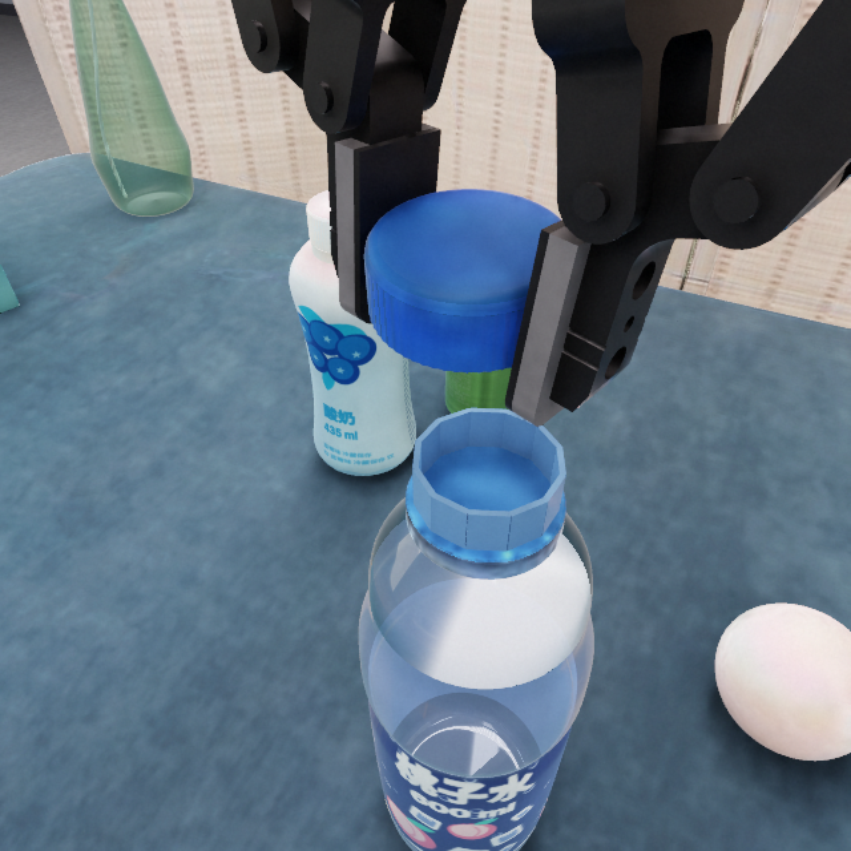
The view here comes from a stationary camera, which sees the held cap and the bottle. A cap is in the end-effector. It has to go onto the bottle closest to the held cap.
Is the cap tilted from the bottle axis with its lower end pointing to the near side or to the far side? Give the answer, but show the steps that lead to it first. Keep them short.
If it were straight, the cap would be seen about 58° from end-on
It's seen about 52° from end-on
Its tail end leans 58 - 52 = 6° to the near side, so its lower end points to the far side
Answer: Far side
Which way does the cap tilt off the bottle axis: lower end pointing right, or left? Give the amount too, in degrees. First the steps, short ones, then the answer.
Lower end at (468, 305)
10 mm back along its center line: (470, 262)
If it were straight, that would be at (470, 260)
The difference has a component of 0.5 px left
At about 5.25 px/mm, that's 0.5 / 5.25 = 0.1 mm
Its tail end leans asin(0.1 / 10) = 1° that way, so its lower end points right
Answer: Right, 1°
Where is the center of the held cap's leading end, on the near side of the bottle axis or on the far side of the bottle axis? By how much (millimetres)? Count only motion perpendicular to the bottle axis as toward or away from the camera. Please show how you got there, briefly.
Lower end at (468, 305), bottle at (488, 457)
Gap along the axis ≈ 32.5 mm
Pushed straight on, it lands at (462, 424)
Its miss has a component of 30.9 px to the far side
Scale that way ≈ 3.0 px/mm
Offset = 30.9 / 3.0 = 10.3 mm
Answer: Far side, 10.3 mm
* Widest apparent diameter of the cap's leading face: 201 px
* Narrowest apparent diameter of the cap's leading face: 125 px
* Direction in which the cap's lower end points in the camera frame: [0.02, 0.67, 0.74]
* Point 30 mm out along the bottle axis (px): (498, 347)
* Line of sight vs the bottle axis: 45°
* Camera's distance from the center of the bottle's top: 14.5 cm
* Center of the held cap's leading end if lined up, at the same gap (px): (499, 336)
